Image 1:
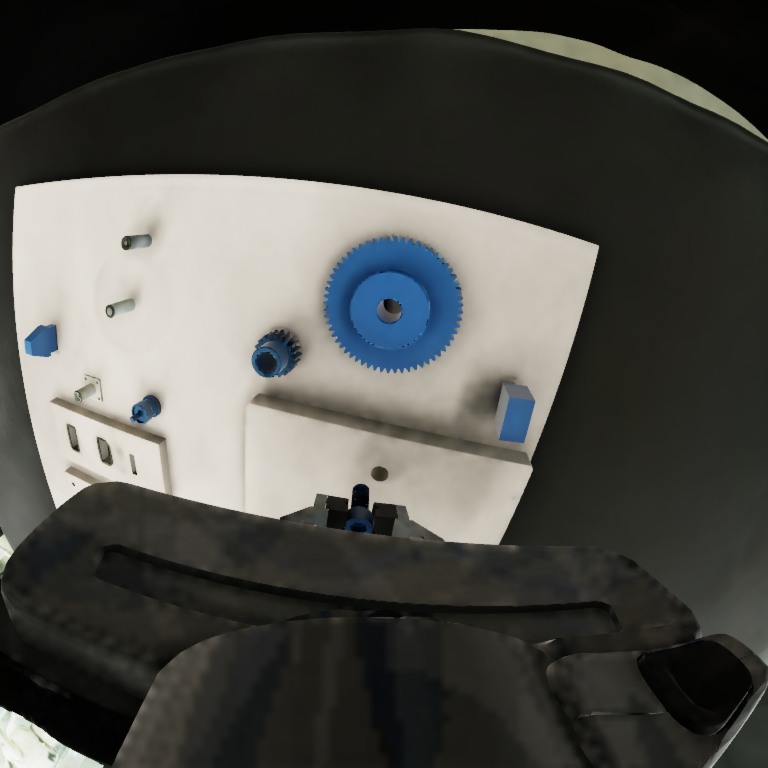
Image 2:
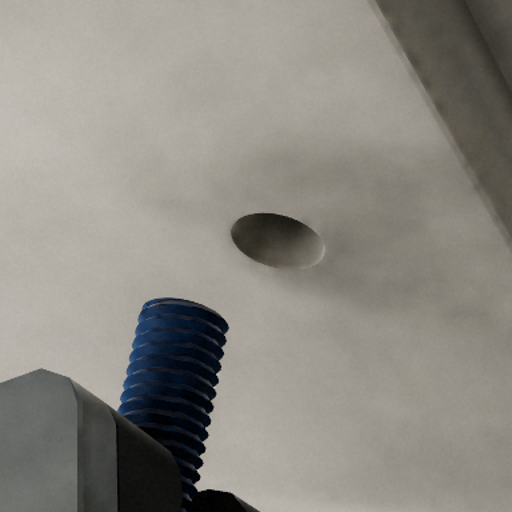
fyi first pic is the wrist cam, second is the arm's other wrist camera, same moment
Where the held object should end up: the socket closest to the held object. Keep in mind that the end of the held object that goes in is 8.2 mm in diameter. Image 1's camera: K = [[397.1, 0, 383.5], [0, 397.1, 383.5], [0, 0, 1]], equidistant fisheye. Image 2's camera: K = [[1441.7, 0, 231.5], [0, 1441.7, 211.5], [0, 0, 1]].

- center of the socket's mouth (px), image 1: [379, 474]
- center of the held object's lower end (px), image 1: [360, 489]
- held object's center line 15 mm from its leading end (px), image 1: [359, 509]
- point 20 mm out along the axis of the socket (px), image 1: [373, 497]
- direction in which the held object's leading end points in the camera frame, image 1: [0.00, -0.37, 0.93]
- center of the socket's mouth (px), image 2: [277, 243]
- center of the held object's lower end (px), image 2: [184, 315]
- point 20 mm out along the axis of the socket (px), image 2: [227, 423]
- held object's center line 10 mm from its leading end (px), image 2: [163, 419]
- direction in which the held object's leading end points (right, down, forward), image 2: [0.17, -0.86, 0.47]
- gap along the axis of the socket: 12.9 mm
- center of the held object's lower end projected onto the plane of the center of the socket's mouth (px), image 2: [219, 202]
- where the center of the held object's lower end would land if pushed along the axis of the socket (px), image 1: [365, 475]
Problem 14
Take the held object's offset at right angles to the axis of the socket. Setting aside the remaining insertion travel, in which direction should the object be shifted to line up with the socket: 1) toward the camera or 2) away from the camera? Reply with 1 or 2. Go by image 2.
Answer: 2
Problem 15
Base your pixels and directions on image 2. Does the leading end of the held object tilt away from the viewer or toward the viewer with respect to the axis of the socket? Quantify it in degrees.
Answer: 6 degrees toward
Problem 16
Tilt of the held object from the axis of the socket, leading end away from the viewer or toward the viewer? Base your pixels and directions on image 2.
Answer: toward
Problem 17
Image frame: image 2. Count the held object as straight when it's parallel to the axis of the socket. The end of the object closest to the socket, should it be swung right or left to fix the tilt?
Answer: It should be swung right.
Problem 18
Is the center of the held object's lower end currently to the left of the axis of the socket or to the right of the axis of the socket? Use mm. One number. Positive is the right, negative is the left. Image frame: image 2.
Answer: -6.4
